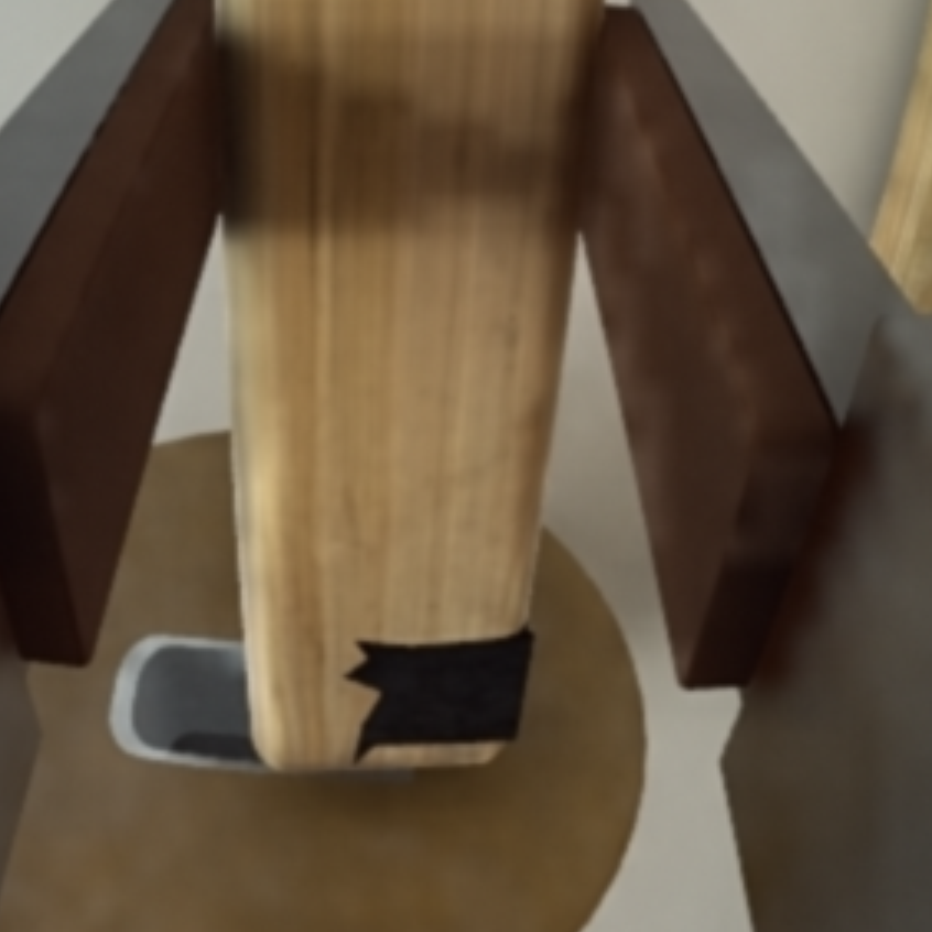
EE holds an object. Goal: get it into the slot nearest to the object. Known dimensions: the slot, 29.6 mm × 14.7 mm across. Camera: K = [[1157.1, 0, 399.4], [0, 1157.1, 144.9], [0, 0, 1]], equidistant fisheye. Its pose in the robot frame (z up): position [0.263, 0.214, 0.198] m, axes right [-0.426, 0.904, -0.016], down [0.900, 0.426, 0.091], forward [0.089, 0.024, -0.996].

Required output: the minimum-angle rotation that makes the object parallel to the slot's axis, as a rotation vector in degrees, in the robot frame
[-4, 10, 0]
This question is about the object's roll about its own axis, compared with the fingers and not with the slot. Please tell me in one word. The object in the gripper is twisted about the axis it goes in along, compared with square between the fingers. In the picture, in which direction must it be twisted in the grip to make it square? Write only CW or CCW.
CW
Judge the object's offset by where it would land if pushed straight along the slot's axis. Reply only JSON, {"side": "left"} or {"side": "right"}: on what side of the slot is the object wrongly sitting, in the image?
{"side": "right"}
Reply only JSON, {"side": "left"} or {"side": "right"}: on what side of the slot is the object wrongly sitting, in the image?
{"side": "right"}
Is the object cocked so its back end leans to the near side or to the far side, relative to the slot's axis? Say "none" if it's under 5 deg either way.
Far side
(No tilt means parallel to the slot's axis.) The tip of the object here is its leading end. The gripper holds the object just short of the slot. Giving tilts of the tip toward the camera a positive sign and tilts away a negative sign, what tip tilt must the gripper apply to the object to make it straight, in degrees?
-11°
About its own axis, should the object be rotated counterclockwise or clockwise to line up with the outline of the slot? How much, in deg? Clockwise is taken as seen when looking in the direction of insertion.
7 deg clockwise
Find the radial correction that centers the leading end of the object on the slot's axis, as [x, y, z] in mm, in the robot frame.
[2.1, -13.2, -5.6]
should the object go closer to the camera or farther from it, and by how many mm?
farther from the camera, 8.0 mm
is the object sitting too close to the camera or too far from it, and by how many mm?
too close to the camera, 8.0 mm
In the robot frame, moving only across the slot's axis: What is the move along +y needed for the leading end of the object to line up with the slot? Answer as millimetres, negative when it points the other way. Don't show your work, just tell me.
-13.2
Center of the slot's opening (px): [264, 705]
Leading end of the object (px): [379, 734]
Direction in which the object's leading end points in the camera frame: [-0.04, 0.91, 0.41]
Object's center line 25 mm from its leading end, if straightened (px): [385, 610]
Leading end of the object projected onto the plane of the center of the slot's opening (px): [378, 763]
